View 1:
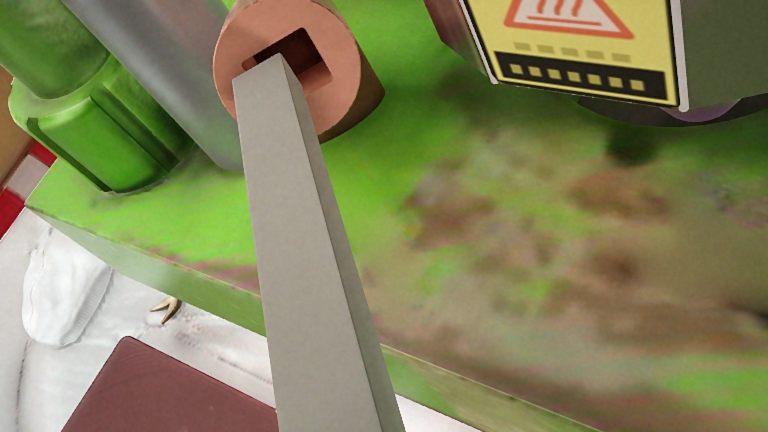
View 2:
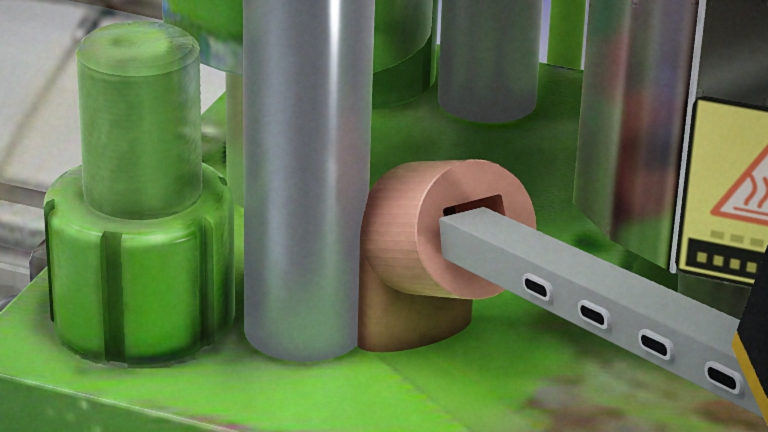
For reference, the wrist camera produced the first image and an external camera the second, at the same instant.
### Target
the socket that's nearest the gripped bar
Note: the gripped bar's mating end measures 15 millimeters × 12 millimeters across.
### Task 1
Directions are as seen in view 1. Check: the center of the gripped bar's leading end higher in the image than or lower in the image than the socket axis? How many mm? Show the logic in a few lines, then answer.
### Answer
Leading end at [267, 82], socket at [288, 71]
Gap along the axis ≈ 2.2 mm
Pushed straight in, it lands at [267, 80]
Its miss has a component of 8.4 px toward the bottom of the picture
Scale that way ≈ 3.69 px/mm
Offset = 8.4 / 3.69 = 2.3 mm
Answer: 2.3 mm lower
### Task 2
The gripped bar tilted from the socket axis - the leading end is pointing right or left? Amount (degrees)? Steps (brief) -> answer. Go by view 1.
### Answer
Leading end at [267, 82]
50 mm back along its center line: [289, 185]
If it were straight, that would be at [265, 142]
The difference has a component of 21.9 px right
At about 4.83 px/mm, that's 21.9 / 4.83 = 4.5 mm
Its tail end leans asin(4.5 / 50) = 5° that way, so its leading end points left
Answer: 5° left
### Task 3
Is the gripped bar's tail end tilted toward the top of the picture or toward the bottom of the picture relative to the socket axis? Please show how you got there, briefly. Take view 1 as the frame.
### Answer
Leading end at [267, 82]
50 mm back along its center line: [289, 185]
If it were straight, that would be at [265, 142]
The difference has a component of 46.7 px toward the bottom of the picture
At about 4.51 px/mm, that's 46.7 / 4.51 = 10.4 mm
Its tail end leans asin(10.4 / 50) = 12° that way, so its leading end points toward the top of the picture
Answer: down
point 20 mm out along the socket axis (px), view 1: [289, 90]
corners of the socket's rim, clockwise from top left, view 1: [239, 63], [303, 25], [335, 79], [273, 115]
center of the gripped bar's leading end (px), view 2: [462, 231]
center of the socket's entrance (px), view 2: [477, 229]
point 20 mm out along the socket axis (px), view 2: [513, 230]
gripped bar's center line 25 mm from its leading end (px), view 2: [509, 253]
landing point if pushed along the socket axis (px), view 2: [458, 231]
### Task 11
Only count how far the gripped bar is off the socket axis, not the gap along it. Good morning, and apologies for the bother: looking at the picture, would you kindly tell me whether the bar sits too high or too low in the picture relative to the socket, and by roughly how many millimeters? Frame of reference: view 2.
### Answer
Too low, by 0.8 mm
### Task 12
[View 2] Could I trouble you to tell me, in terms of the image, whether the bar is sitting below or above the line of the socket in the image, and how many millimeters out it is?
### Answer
Below, 0.8 mm
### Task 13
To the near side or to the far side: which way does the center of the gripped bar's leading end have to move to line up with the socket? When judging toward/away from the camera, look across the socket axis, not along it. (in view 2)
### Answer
far side
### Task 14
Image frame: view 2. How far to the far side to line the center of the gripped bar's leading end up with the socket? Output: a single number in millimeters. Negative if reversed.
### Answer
6.0
